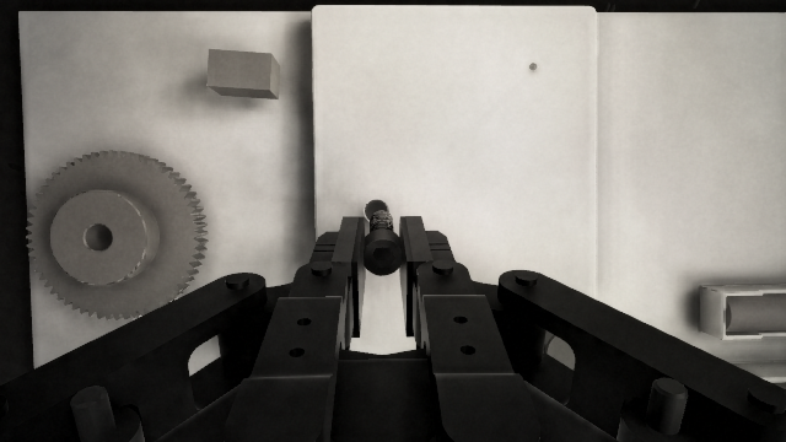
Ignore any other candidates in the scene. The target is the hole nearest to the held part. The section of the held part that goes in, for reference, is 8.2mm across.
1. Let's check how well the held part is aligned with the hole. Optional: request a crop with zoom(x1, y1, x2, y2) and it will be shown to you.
zoom(300, 180, 430, 310)
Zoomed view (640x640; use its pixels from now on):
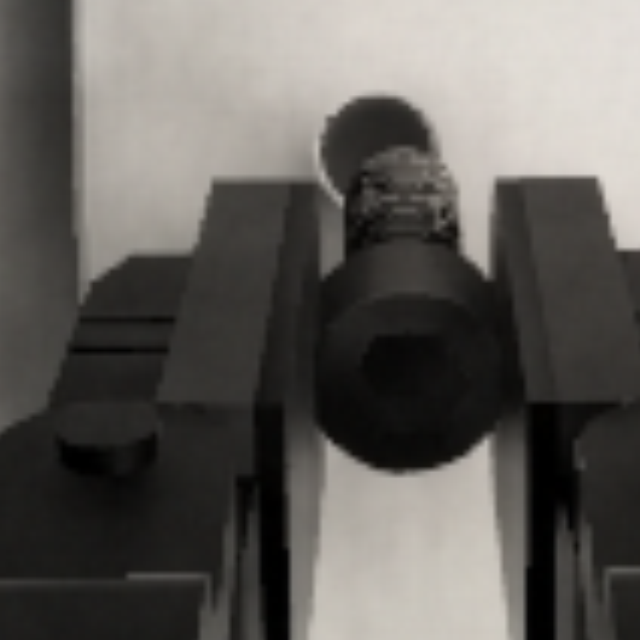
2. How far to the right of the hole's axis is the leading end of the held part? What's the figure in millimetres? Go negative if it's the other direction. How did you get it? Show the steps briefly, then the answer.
Leading end at (401, 199), hole at (377, 155)
Gap along the axis ≈ 5.7 mm
Pushed straight in, it lands at (400, 195)
Its miss has a component of 23.0 px to the right
Scale that way ≈ 13.34 px/mm
Offset = 23.0 / 13.34 = 1.7 mm
Answer: 1.7
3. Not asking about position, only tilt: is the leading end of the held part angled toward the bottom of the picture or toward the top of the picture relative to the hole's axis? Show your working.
Leading end at (401, 199)
20 mm back along its center line: (406, 325)
If it were straight, that would be at (407, 212)
The difference has a component of 114.2 px toward the bottom of the picture
At about 15.51 px/mm, that's 114.2 / 15.51 = 7.4 mm
Its back end leans asin(7.4 / 20) = 22° that way, so its leading end points toward the top of the picture
Answer: up
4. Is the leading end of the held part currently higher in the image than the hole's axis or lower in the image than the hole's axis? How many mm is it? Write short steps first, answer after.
Leading end at (401, 199), hole at (377, 155)
Gap along the axis ≈ 5.7 mm
Pushed straight in, it lands at (400, 195)
Its miss has a component of 40.2 px toward the bottom of the picture
Scale that way ≈ 13.45 px/mm
Offset = 40.2 / 13.45 = 3.0 mm
Answer: 3.0 mm lower
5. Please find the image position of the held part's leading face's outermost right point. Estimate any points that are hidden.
(458, 199)
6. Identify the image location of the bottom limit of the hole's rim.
(377, 216)
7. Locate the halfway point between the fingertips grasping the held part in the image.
(406, 362)
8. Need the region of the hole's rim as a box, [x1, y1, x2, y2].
[317, 95, 437, 215]
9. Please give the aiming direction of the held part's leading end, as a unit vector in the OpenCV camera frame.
[-0.04, -0.41, 0.91]
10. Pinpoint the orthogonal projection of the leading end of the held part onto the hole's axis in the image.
(378, 157)
